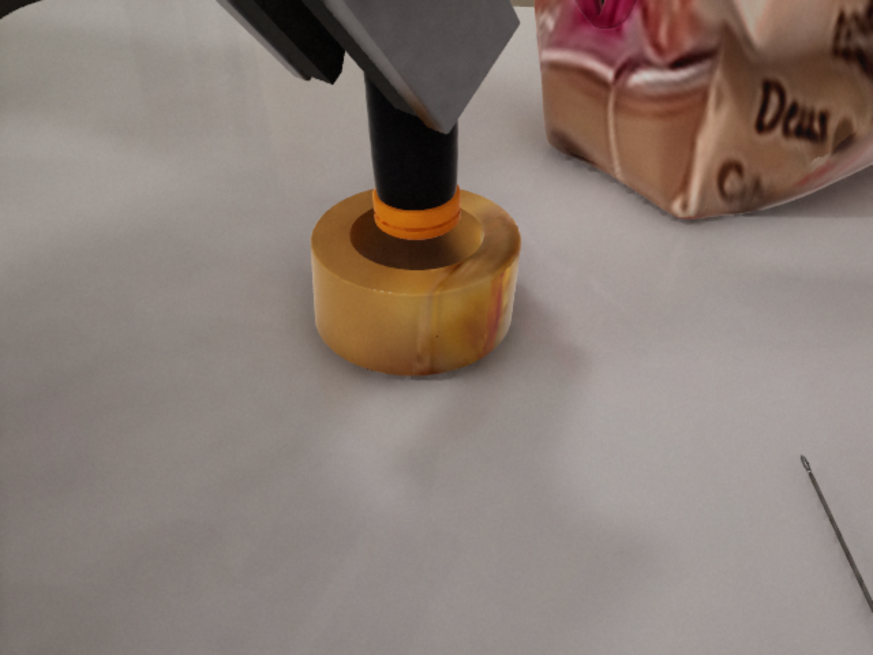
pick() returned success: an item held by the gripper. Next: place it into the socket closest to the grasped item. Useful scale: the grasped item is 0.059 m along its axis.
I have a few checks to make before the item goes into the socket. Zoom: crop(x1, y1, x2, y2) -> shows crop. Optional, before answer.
crop(290, 110, 570, 390)
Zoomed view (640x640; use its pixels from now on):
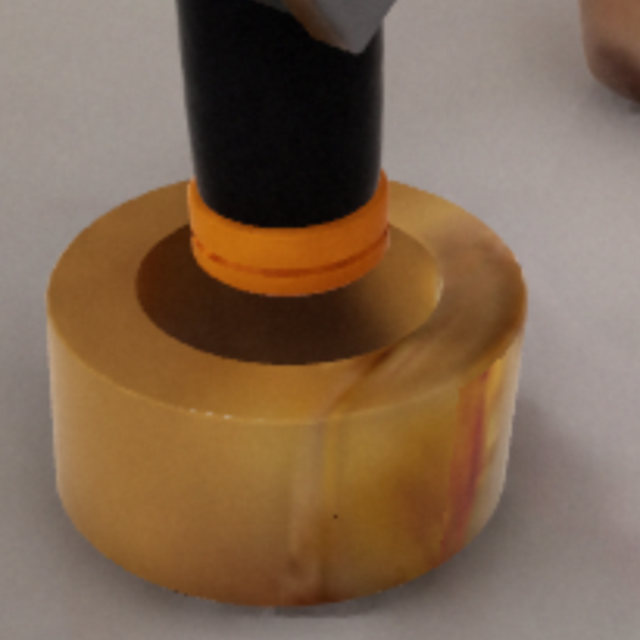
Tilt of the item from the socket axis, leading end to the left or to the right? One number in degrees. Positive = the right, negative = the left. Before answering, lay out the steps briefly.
Leading end at (291, 244)
20 mm back along its center line: (281, 34)
If it were straight, that would be at (297, 30)
The difference has a component of 15.8 px to the left
At about 12.21 px/mm, that's 15.8 / 12.21 = 1.3 mm
Its top leans asin(1.3 / 20) = 4° that way, so its leading end points to the right
Final answer: 4
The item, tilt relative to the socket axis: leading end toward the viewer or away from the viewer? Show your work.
If it were straight, the item would be seen about 61° from end-on
It's seen about 58° from end-on
Its top leans 61 - 58 = 3° toward the viewer, so its leading end points away from the viewer
Final answer: away
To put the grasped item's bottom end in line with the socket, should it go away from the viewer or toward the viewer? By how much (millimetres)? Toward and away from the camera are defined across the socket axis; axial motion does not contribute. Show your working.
Leading end at (291, 244), socket at (288, 279)
Gap along the axis ≈ 3.8 mm
Pushed straight in, it lands at (290, 281)
Its miss has a component of 1.3 px toward the viewer
Scale that way ≈ 5.65 px/mm
Offset = 1.3 / 5.65 = 0.2 mm
Final answer: away, 0.2 mm
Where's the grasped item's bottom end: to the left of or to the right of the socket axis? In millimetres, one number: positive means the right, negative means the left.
0.2
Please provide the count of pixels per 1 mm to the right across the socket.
11.0
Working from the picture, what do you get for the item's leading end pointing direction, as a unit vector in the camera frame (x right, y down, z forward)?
[0.02, 0.76, 0.64]
